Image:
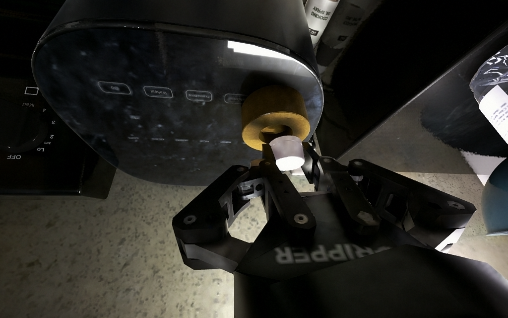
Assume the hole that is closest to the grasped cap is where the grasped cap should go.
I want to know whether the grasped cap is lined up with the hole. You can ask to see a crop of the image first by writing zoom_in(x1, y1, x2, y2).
zoom_in(230, 90, 330, 190)
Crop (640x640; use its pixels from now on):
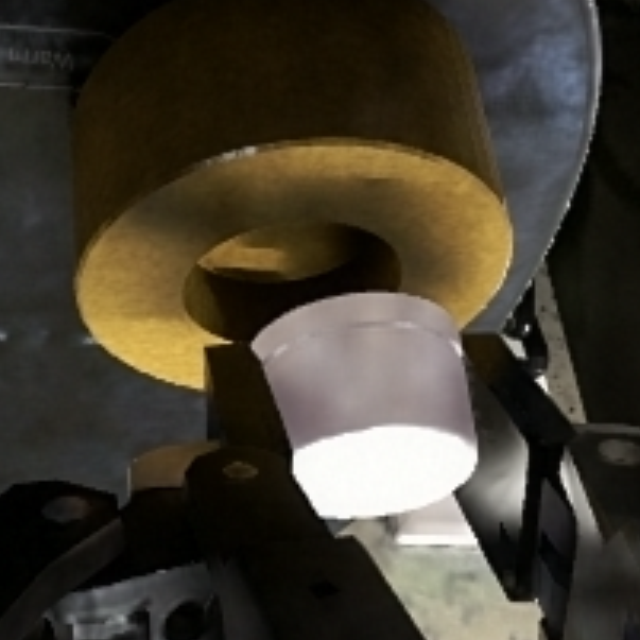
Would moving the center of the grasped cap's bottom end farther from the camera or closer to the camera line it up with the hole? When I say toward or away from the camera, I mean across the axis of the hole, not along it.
closer
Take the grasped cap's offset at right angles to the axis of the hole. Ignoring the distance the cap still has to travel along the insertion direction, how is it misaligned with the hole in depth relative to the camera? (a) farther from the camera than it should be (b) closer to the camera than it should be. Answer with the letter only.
a
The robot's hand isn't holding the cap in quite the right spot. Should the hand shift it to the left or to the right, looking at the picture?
It should shift it to the left.
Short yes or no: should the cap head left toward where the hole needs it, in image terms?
Yes
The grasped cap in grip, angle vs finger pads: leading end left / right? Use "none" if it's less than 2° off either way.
none
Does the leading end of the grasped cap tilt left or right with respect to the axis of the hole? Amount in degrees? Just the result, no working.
right, 0.3°
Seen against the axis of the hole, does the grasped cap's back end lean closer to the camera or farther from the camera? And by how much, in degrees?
farther, 1.2°
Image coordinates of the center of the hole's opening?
[291, 288]
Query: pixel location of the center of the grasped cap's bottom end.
[351, 348]
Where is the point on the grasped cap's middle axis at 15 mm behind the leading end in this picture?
[366, 445]
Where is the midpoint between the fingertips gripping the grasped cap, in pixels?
[346, 403]
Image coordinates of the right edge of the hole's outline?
[402, 271]
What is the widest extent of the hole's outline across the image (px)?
221 px
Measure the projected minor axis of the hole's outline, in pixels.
122 px
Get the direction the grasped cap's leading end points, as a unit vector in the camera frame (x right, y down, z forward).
[-0.05, -0.90, 0.44]
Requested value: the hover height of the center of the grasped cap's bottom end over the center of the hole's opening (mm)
9.5 mm
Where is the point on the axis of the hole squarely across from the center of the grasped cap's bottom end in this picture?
[299, 346]
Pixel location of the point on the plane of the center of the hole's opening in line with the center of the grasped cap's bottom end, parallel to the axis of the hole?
[343, 292]
